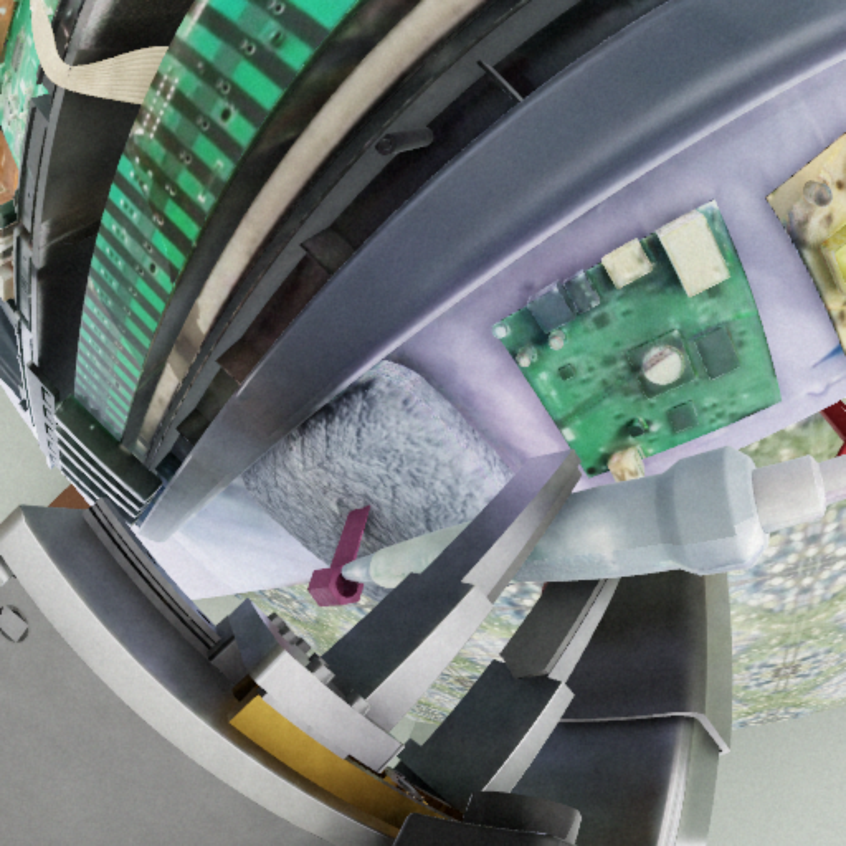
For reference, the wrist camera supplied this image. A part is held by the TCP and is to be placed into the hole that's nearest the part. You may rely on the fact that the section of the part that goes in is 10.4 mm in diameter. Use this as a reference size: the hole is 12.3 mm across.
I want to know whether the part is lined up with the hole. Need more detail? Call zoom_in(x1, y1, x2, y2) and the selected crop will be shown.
zoom_in(290, 490, 460, 660)
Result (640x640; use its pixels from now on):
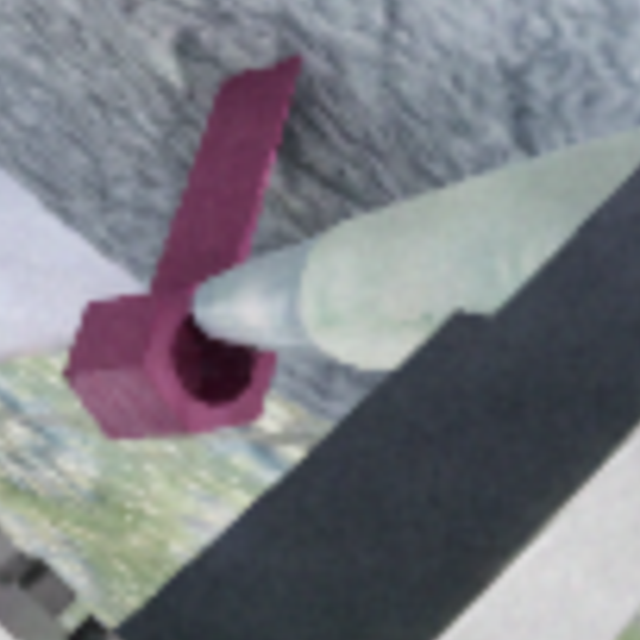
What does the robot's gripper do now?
Swing the part's back end 3.2° toward the top of the picture and 8.9° further from the camera, pivoting on its leading end. Move the part 5.8 mm toward the bottom of the picture and 1.8 mm nearer to the camera. Then slide it straight in.
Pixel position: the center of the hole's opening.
[213, 356]
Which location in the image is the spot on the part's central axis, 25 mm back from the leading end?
[323, 301]
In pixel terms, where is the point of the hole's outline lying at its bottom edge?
[223, 405]
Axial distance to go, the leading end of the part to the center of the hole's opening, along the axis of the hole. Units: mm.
0.7 mm
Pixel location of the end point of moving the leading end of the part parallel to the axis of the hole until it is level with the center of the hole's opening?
[217, 308]
